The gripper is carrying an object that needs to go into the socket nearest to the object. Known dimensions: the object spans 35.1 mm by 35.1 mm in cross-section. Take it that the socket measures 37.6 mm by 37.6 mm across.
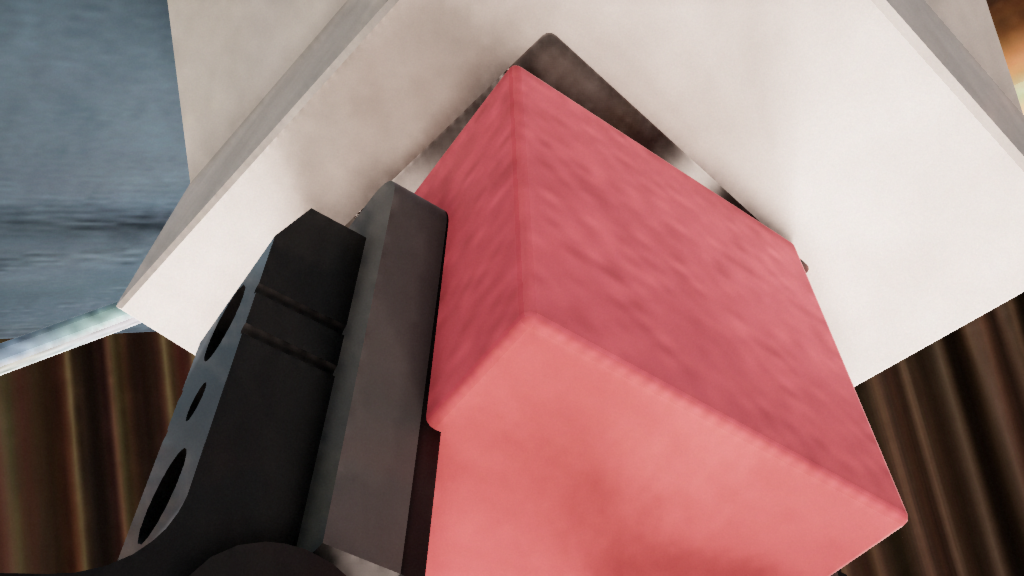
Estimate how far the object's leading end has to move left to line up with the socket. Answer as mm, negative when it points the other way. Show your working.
Leading end at [553, 278], socket at [554, 264]
Gap along the axis ≈ 2.7 mm
Pushed straight in, it lands at [554, 262]
Its miss has a component of 0.2 px right
Scale that way ≈ 9.48 px/mm
Offset = 0.2 / 9.48 = 0.0 mm
So: 0.0
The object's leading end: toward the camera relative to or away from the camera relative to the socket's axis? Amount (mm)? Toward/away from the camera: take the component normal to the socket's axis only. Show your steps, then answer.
Leading end at [553, 278], socket at [554, 264]
Gap along the axis ≈ 2.7 mm
Pushed straight in, it lands at [554, 262]
Its miss has a component of 2.1 px toward the camera
Scale that way ≈ 7.42 px/mm
Offset = 2.1 / 7.42 = 0.3 mm
So: Toward, 0.3 mm
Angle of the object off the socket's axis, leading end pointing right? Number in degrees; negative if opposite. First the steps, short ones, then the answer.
Leading end at [553, 278]
30 mm back along its center line: [574, 509]
If it were straight, that would be at [532, 515]
The difference has a component of 40.7 px right
At about 12.55 px/mm, that's 40.7 / 12.55 = 3.2 mm
Its back end leans asin(3.2 / 30) = 6° that way, so its leading end points left
So: -6
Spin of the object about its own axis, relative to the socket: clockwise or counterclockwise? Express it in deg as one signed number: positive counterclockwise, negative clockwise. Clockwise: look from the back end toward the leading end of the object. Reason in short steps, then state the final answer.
Across its leading end, its midline runs from [408, 197] to [681, 350]
Matched to the socket, that would run from [421, 182] to [667, 361]
So it's rolled about 7° counterclockwise
So: 7
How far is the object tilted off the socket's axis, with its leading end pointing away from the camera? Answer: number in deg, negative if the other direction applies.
2
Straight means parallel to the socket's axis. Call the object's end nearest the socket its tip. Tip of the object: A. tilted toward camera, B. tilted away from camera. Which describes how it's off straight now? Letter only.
B
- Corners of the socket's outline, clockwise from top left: [309, 260], [549, 29], [812, 269], [558, 434]
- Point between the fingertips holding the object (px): [541, 399]
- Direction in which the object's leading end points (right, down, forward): [-0.02, -0.62, 0.79]
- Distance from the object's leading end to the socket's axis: 0.3 mm
